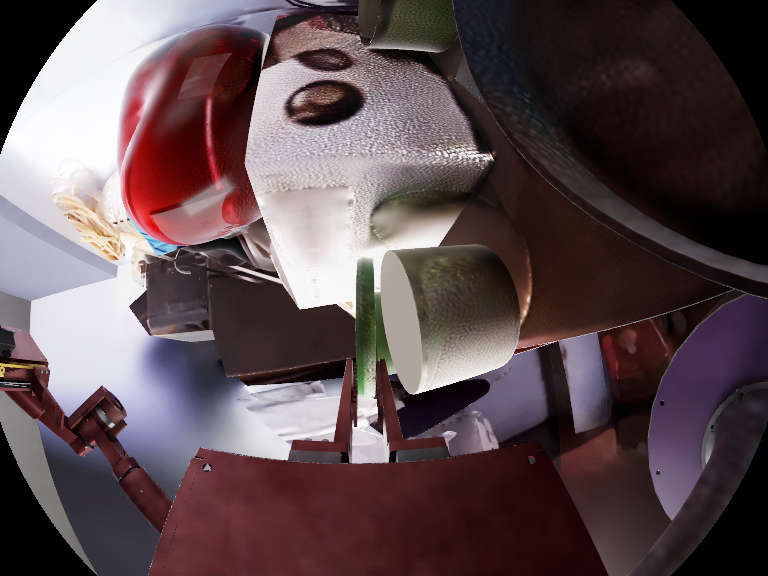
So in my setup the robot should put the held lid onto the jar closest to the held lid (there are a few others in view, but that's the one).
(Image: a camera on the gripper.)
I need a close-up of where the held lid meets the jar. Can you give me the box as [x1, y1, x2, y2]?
[270, 230, 560, 520]
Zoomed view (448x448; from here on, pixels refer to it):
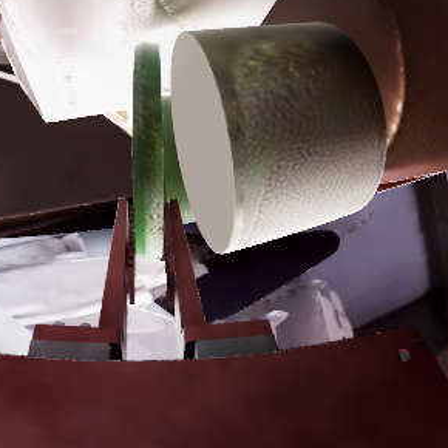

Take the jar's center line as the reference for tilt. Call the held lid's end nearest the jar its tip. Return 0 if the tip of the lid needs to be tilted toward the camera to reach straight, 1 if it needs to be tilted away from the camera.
1

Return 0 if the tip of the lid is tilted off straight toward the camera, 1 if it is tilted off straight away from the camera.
0

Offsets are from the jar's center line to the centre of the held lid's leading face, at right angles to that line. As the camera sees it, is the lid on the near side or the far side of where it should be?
the far side

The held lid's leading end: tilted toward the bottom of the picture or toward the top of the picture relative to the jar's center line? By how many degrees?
down, 9°

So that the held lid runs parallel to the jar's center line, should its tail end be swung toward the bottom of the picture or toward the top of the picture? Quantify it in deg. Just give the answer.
down, 9°

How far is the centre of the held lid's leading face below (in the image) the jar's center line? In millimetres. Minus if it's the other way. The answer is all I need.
0

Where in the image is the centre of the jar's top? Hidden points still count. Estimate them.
(195, 143)

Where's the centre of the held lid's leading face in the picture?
(159, 150)

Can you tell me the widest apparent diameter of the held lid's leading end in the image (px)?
215 px

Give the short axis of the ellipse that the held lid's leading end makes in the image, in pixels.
7 px

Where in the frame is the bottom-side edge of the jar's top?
(214, 252)

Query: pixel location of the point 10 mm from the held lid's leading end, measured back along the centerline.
(141, 151)

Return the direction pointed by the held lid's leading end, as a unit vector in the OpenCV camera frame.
[1.00, -0.01, 0.07]

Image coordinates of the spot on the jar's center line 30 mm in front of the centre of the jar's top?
(136, 153)

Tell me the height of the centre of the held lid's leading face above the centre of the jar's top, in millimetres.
14 mm

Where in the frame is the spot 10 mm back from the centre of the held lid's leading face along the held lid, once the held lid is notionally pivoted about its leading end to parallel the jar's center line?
(141, 153)

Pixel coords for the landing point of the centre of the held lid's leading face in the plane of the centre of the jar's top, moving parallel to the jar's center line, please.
(184, 146)
